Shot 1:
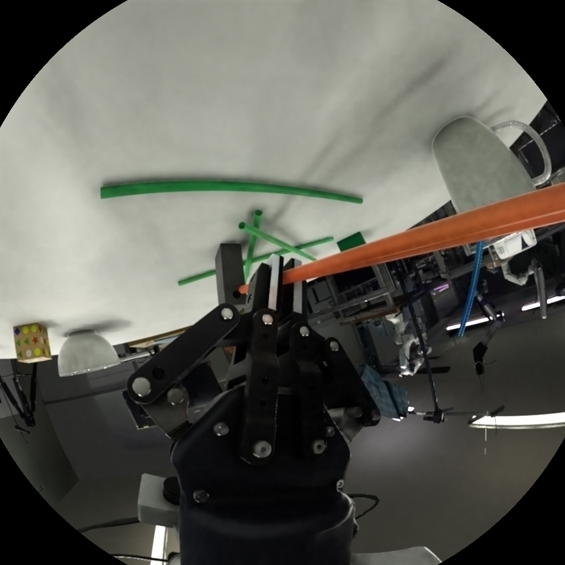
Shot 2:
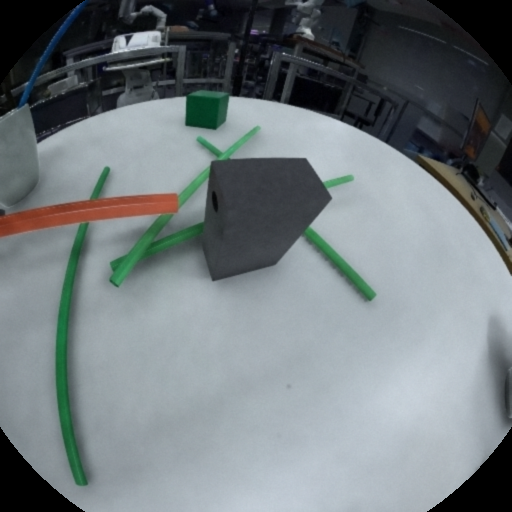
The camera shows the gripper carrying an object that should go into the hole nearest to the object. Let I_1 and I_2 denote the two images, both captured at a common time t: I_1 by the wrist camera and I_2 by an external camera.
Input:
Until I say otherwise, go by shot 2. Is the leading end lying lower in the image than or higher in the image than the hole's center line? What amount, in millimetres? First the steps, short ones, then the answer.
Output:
Leading end at (176, 203), hole at (214, 201)
Gap along the axis ≈ 14.3 mm
Pushed straight in, it lands at (212, 197)
Its miss has a component of 4.7 px toward the top of the picture
Scale that way ≈ 2.59 px/mm
Offset = 4.7 / 2.59 = 1.8 mm
Answer: higher, 1.8 mm
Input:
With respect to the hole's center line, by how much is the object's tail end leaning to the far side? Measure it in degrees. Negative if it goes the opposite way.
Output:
-10
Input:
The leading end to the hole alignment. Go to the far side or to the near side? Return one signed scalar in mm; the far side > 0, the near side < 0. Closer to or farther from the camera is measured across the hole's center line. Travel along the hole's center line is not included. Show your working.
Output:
Shot 2: leading end at (176, 203), hole at (214, 201)
Shot 1: leading end at (242, 289), hole at (236, 294)
Let g be the gap along the axis, d the offset away from shot 2's camera, and s the offset downward in shot 2
s ≈ -1.8 mm
In shot 2 it looks 14.5 mm out along the axis: 0.97 g + 0.23 d = 14.5
In shot 1 it looks 7.5 mm out along the axis: 0.34 g + 0.93 d - 0.12 s = 7.5
Solving: g = 14.3 mm, d = 2.6 mm
Answer: -2.6
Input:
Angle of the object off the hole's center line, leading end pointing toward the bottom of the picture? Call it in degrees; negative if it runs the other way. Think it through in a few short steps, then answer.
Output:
Leading end at (176, 203)
50 mm back along its center line: (46, 217)
If it were straight, that would be at (57, 232)
The difference has a component of 16.7 px toward the top of the picture
At about 2.73 px/mm, that's 16.7 / 2.73 = 6.1 mm
Its tail end leans asin(6.1 / 50) = 7° that way, so its leading end points toward the bottom of the picture
Answer: 7
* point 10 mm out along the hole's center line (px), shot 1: (238, 291)
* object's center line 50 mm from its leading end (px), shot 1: (259, 284)
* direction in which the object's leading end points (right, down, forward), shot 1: [-0.43, 0.10, 0.90]
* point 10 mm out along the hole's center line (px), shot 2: (188, 205)
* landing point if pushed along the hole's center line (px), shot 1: (239, 293)
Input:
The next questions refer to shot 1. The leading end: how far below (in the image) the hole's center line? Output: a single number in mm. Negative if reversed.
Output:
-1.5
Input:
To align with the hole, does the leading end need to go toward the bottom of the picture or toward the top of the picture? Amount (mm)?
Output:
down, 1.5 mm
